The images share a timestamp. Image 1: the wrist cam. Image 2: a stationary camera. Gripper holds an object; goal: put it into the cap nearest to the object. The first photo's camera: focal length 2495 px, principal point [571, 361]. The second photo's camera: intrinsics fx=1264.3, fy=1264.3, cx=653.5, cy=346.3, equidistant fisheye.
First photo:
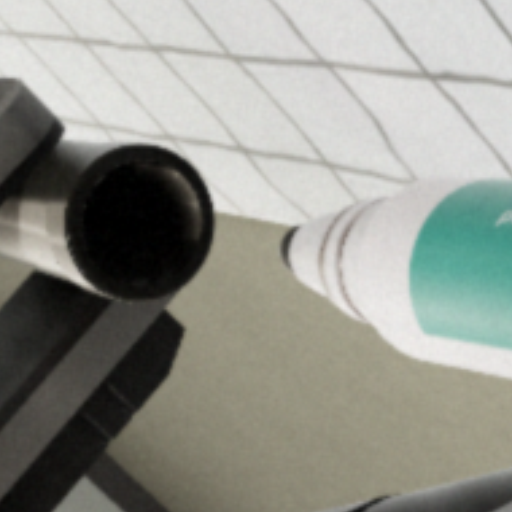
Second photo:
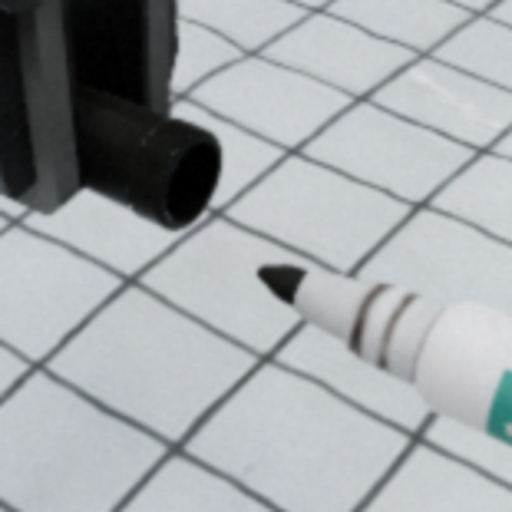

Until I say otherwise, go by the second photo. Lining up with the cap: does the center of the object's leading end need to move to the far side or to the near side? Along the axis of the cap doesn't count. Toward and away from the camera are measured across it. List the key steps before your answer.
The second photo: leading end at [259, 270], cap at [192, 182]
The first photo: leading end at [285, 248], cap at [143, 223]
Let g be the gap along the axis, d the offset away from the second photo's camera, and s the offset downward in the second photo
s ≈ 7.8 mm
In the second photo it looks 13.9 mm out along the axis: 0.86 g + 0.51 d - 0.01 s = 13.9
In the first photo it looks -0.5 mm across the axis (down is positive): -0.98 d - 0.2 s = -0.5
Solving: g = 16.9 mm, d = -1.1 mm
=> Far side

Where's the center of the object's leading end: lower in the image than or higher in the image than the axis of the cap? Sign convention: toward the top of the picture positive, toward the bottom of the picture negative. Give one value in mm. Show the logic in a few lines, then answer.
Leading end at [259, 270], cap at [192, 182]
Gap along the axis ≈ 16.9 mm
Pushed straight in, it lands at [168, 228]
Its miss has a component of 52.7 px toward the bottom of the picture
Scale that way ≈ 6.74 px/mm
Offset = 52.7 / 6.74 = 7.8 mm
=> -7.8

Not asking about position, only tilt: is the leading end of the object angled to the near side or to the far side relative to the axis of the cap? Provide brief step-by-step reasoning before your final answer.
If it were straight, the object would be seen about 64° from end-on
It's seen about 66° from end-on
Its rear end leans 66 - 64 = 2° to the far side, so its leading end points to the near side
=> Near side

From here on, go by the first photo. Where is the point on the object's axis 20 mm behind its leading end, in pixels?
[379, 260]

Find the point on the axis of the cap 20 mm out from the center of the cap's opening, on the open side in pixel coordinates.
[223, 240]

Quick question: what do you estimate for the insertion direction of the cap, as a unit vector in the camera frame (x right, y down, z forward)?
[-0.52, -0.12, 0.84]

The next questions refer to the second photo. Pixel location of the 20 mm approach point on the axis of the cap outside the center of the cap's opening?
[301, 229]

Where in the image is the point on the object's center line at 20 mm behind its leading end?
[379, 323]

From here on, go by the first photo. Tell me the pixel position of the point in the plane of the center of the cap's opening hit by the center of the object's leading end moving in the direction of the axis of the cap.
[215, 233]
